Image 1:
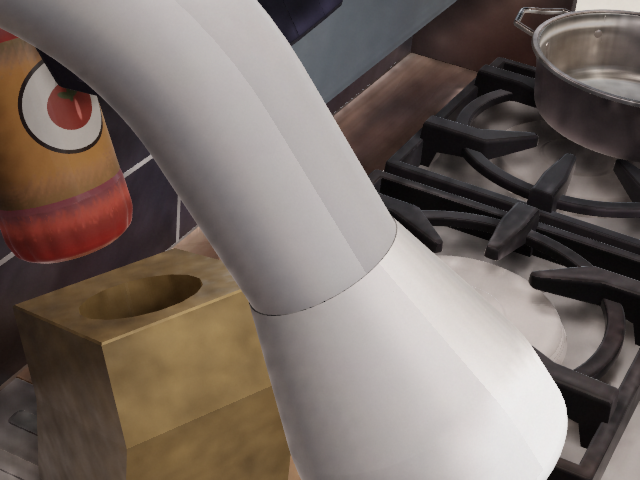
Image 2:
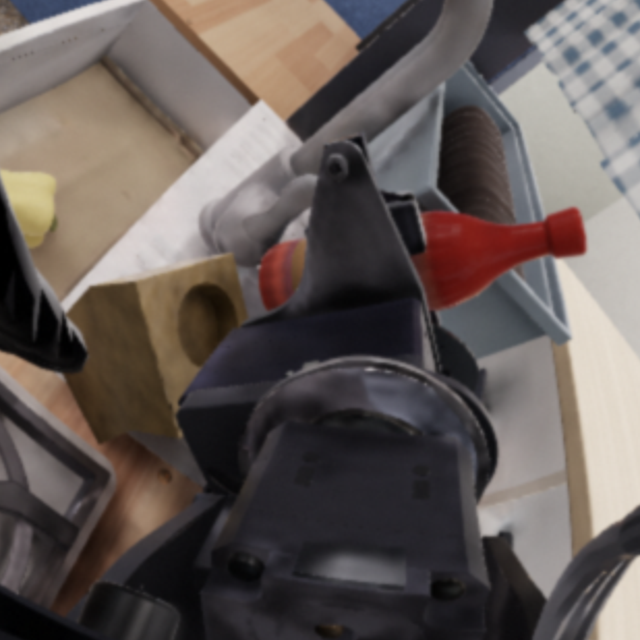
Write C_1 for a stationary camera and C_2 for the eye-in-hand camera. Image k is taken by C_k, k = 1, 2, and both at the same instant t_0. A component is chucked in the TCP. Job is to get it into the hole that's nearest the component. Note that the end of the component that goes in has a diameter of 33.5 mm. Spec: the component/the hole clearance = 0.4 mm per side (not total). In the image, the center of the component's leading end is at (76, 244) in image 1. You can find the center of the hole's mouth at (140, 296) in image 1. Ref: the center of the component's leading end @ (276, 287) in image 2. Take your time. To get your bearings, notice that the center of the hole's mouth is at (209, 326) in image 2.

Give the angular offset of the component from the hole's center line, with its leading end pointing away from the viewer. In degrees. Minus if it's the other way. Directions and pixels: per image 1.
3
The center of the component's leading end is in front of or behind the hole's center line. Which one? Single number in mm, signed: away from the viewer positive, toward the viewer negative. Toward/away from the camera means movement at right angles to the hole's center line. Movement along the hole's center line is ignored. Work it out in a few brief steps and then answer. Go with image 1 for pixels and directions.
Image 1: leading end at (76, 244), hole at (140, 296)
Image 2: leading end at (276, 287), hole at (209, 326)
Let g be the gap along the axis, d the offset away from image 1's camera, and s the offset to the right in image 1
s ≈ -13.2 mm
In image 1 it looks 16.7 mm out along the axis: 0.96 g + 0.28 d + 0.01 s = 16.7
In image 2 it looks -13.7 mm across the axis (down is positive): 0.99 d - 0.14 s = -13.7
Solving: g = 22.1 mm, d = -15.7 mm
=> -15.7
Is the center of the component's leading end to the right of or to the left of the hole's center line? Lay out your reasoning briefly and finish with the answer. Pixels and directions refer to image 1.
Leading end at (76, 244), hole at (140, 296)
Gap along the axis ≈ 22.1 mm
Pushed straight in, it lands at (96, 324)
Its miss has a component of 49.6 px to the left
Scale that way ≈ 3.77 px/mm
Offset = 49.6 / 3.77 = 13.2 mm
=> Left
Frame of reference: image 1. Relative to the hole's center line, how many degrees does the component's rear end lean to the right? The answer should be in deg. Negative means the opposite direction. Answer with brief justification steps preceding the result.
Leading end at (76, 244)
50 mm back along its center line: (14, 58)
If it were straight, that would be at (30, 53)
The difference has a component of 15.8 px to the left
At about 4.13 px/mm, that's 15.8 / 4.13 = 3.8 mm
Its rear end leans asin(3.8 / 50) = 4° that way, so its leading end points to the right
=> -4
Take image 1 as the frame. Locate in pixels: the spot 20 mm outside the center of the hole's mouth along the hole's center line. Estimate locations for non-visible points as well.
(124, 227)
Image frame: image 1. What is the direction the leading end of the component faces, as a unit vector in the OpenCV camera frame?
[0.24, 0.91, 0.32]
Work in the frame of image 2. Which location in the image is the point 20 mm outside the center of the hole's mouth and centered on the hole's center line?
(249, 324)
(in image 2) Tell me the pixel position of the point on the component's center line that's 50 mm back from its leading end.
(398, 267)
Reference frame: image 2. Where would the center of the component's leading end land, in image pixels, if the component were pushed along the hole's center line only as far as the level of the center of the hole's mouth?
(232, 292)
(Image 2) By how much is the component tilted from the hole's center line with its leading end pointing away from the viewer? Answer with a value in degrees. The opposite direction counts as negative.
-5
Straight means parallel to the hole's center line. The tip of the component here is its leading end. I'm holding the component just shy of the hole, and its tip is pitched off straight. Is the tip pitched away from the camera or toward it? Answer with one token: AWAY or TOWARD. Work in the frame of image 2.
TOWARD
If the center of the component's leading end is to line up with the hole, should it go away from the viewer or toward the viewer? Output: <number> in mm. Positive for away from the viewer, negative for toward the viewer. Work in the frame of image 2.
-15.8
